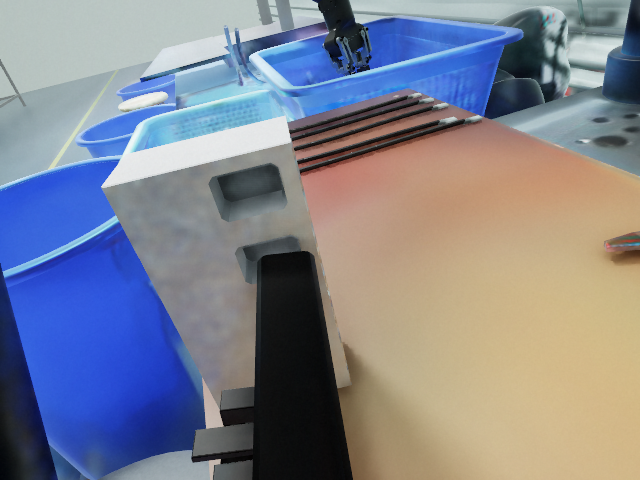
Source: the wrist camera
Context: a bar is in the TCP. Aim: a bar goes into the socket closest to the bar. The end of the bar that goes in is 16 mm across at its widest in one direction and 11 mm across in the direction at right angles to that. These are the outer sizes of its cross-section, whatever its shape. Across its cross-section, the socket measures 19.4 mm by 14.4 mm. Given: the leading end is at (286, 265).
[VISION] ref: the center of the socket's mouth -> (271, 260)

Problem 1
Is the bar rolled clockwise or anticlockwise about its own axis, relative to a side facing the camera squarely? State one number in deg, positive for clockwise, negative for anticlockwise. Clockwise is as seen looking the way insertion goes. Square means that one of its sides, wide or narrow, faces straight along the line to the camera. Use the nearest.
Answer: -2
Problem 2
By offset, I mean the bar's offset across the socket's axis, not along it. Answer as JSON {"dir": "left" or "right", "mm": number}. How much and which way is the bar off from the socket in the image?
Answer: {"dir": "right", "mm": 4.6}
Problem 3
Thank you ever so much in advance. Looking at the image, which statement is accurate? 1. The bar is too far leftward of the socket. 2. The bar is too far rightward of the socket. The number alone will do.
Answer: 2
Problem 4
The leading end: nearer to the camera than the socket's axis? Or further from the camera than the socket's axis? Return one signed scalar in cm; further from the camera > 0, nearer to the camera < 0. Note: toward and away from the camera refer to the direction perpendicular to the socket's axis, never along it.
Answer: -0.21
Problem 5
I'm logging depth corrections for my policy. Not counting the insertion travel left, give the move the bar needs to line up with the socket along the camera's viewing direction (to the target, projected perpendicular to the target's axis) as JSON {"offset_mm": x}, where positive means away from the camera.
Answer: {"offset_mm": 2.1}
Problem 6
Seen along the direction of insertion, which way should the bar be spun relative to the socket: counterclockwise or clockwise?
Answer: It should be spun counterclockwise.
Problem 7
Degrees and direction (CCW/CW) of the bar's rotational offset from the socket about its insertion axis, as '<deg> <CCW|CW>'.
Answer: 9 CW
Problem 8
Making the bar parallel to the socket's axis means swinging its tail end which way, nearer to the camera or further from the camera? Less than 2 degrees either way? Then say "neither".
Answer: neither
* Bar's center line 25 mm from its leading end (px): (291, 326)
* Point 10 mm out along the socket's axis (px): (271, 279)
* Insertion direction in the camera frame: [-0.12, -0.52, 0.85]
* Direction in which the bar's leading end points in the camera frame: [-0.11, -0.54, 0.84]
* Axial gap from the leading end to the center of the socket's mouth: 0.67 cm
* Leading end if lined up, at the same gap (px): (271, 273)
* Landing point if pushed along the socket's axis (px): (285, 253)
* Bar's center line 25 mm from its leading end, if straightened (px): (292, 325)
